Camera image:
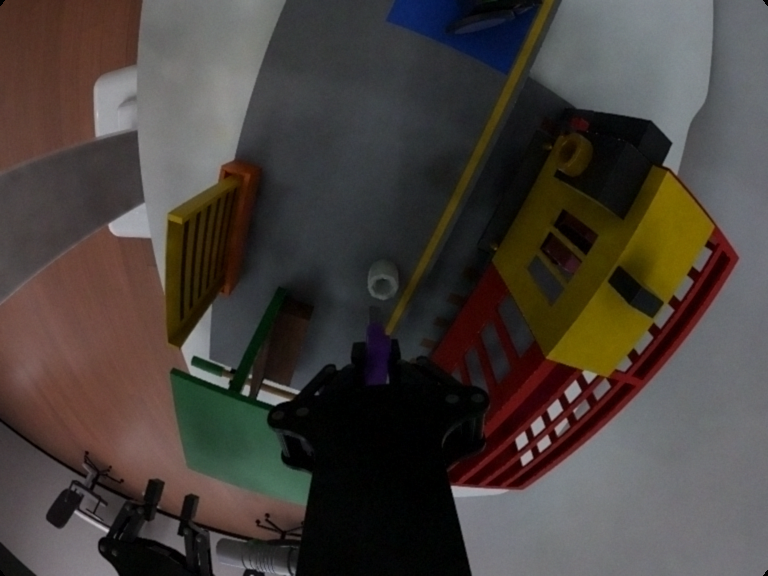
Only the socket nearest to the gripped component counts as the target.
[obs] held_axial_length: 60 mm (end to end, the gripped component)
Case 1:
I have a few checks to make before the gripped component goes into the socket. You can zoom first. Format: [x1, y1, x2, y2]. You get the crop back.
[330, 260, 430, 360]
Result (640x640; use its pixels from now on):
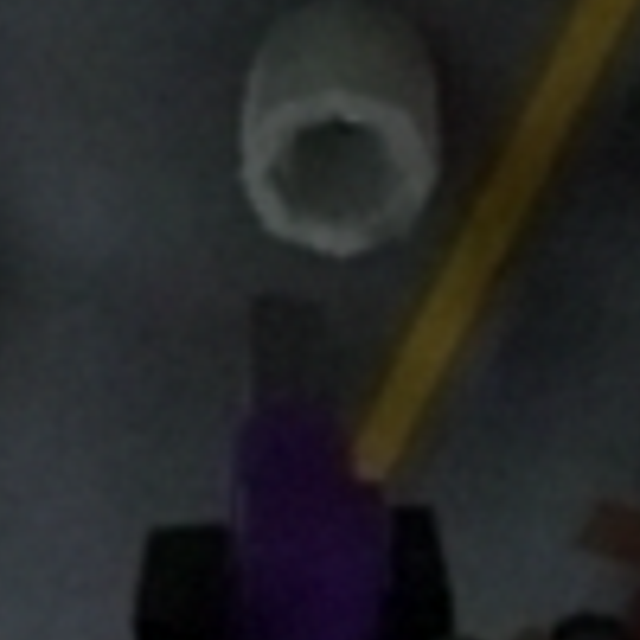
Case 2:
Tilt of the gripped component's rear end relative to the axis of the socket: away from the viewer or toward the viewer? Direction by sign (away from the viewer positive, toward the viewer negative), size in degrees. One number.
-1
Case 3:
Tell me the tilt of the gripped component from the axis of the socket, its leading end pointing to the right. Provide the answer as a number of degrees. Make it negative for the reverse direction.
-3
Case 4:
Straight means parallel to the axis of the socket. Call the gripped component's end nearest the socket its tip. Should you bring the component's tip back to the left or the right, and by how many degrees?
The right, 3°
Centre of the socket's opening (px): (338,173)
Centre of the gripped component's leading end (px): (284,314)
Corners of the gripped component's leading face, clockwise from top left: (255,286), (318,289), (314,341), (251,339)
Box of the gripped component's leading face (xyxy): [251, 286, 318, 341]
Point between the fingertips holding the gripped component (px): (297,606)
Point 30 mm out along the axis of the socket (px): (334,319)
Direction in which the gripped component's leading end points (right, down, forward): [-0.05, -0.50, 0.86]
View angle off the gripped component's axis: 34°
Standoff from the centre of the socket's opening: 28 mm
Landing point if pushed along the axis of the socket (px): (293,178)
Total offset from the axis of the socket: 5 mm
